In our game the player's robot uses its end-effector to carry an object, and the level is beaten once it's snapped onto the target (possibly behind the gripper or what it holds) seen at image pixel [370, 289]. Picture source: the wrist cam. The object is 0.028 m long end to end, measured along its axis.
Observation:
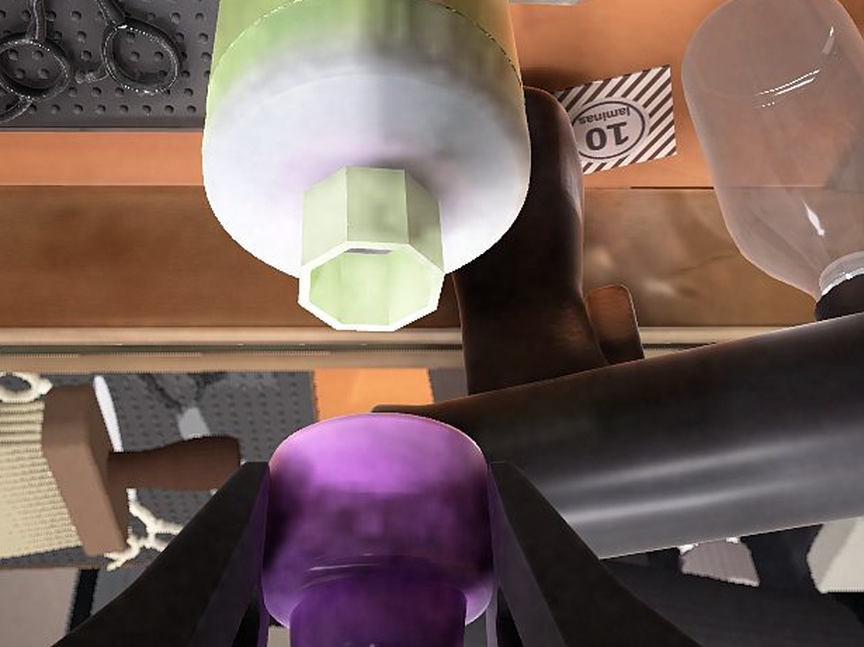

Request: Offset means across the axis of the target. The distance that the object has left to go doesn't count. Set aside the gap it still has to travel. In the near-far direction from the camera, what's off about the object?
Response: It's too near the camera.

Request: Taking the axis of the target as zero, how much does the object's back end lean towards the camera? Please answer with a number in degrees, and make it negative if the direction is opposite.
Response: 0.9

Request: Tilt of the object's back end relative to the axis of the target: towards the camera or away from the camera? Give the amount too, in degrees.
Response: 0.9° towards

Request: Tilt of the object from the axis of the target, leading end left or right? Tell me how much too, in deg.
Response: 0.8° right

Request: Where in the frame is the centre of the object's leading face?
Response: (377, 467)

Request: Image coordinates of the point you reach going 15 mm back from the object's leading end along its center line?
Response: (378, 580)

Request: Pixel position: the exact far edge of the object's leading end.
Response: (378, 516)

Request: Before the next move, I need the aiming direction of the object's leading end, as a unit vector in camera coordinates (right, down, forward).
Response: [-0.04, -0.78, 0.62]

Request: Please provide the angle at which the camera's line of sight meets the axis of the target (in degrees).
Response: 51.2

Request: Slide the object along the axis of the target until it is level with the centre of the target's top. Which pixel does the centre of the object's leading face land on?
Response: (373, 277)
